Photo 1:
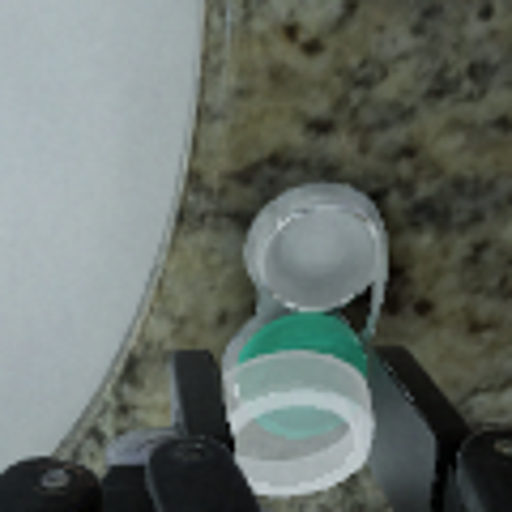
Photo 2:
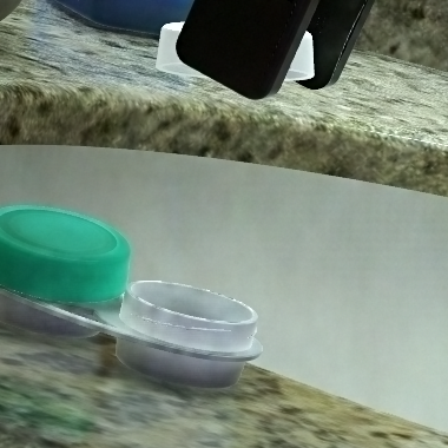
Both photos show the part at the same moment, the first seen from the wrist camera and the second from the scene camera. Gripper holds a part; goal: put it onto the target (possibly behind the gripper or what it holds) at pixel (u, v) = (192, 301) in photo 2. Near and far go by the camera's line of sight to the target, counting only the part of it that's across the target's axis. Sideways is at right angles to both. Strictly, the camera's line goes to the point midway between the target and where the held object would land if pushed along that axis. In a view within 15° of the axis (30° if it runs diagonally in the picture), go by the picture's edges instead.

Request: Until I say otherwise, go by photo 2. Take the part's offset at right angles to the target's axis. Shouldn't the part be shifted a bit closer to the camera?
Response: Yes
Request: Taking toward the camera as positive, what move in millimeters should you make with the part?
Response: 17 mm
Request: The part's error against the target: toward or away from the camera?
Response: Away
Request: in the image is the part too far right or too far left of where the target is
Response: too far left
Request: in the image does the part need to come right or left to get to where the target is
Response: right
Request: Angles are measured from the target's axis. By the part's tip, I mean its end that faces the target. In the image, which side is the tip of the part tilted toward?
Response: Right
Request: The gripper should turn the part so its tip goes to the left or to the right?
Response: So the tip goes to the left.
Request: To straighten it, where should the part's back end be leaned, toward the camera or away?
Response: It should be leaned toward the camera.
